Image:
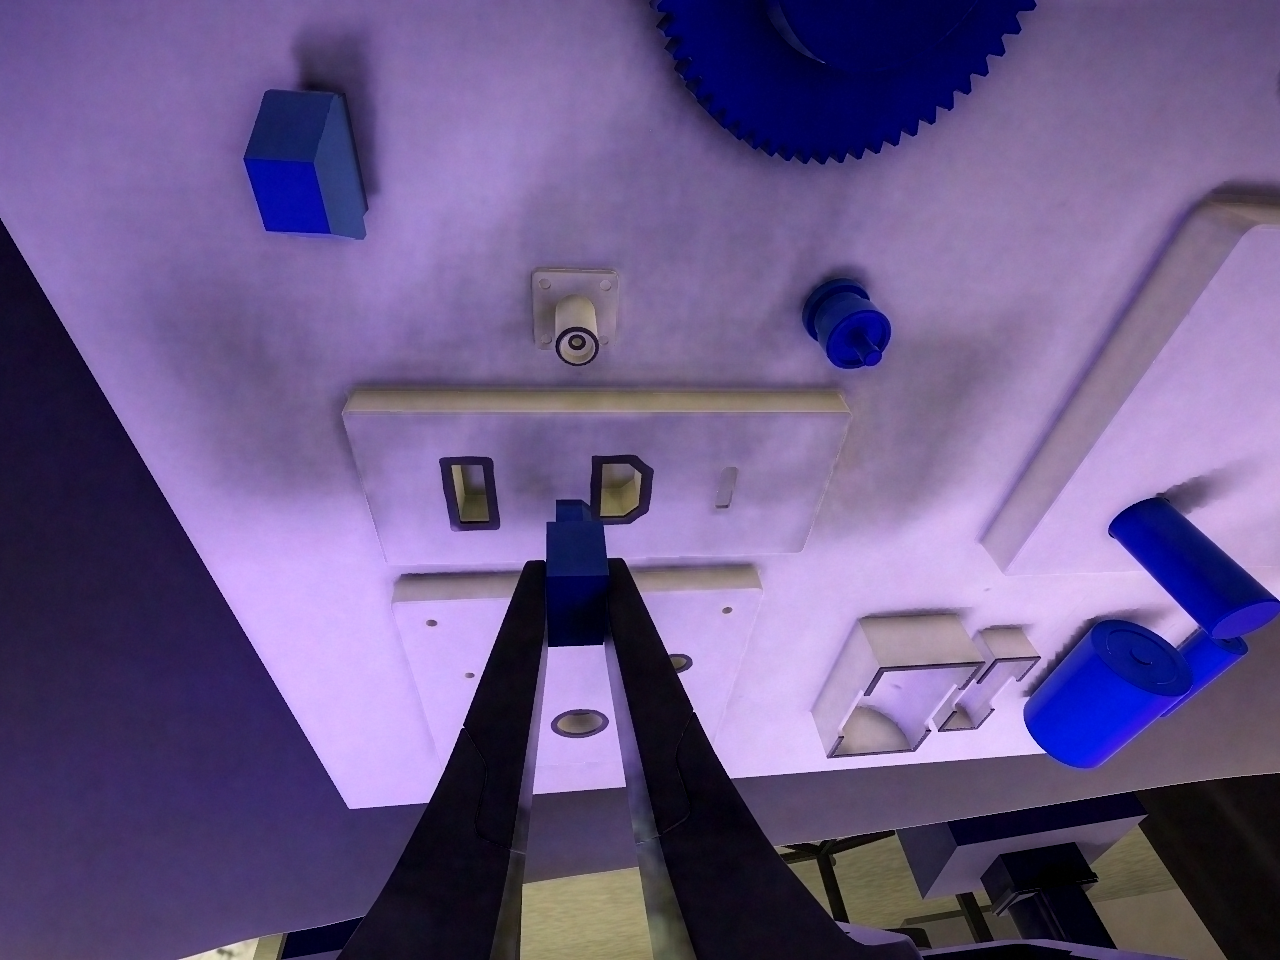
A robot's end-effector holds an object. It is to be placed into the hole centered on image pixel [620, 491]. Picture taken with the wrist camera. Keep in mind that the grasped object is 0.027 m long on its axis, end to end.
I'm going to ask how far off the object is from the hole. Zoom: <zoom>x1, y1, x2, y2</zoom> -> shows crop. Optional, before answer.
<zoom>420, 410, 680, 670</zoom>
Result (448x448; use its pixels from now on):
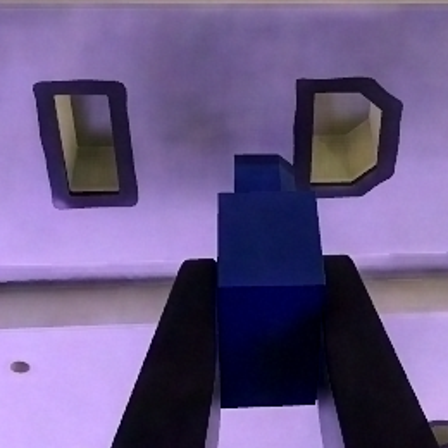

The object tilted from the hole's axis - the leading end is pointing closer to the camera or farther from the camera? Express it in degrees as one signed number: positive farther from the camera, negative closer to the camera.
5

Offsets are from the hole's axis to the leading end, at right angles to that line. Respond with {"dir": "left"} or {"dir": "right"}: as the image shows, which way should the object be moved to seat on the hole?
{"dir": "right"}

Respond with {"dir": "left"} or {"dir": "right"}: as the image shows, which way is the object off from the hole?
{"dir": "left"}

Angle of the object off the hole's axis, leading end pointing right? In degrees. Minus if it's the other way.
-1

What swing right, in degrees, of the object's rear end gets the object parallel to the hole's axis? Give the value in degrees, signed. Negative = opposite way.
-1

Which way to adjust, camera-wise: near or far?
Far.

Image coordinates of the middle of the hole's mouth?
[346, 141]

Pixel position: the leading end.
[262, 201]

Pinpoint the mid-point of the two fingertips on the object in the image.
[254, 273]

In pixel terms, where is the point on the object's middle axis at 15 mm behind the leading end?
[266, 278]

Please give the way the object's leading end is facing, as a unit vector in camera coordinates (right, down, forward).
[-0.12, -0.59, 0.80]

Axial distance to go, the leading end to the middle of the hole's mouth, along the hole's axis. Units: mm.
11.7 mm

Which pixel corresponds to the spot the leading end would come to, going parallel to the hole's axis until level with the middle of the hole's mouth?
[260, 144]

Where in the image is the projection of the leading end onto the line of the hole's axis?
[353, 197]
